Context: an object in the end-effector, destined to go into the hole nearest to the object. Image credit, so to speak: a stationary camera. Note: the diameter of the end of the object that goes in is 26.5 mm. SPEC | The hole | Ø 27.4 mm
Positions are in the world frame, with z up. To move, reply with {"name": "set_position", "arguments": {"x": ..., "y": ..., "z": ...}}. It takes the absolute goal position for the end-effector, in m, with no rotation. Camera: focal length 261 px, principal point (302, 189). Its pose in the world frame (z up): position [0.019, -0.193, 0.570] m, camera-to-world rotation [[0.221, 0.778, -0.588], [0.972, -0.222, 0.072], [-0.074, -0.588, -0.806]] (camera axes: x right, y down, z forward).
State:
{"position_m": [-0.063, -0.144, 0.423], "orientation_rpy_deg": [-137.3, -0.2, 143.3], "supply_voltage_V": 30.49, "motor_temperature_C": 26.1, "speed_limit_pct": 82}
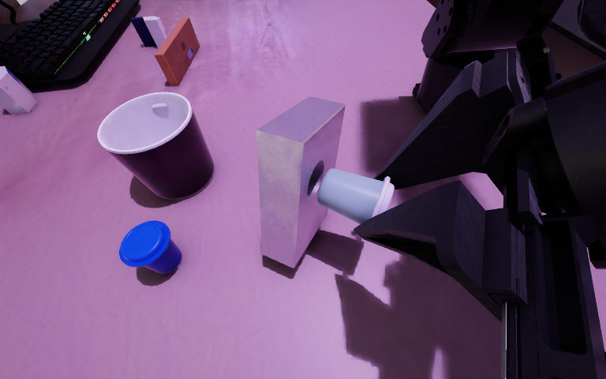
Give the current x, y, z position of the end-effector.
[-0.063, -0.144, 0.423]
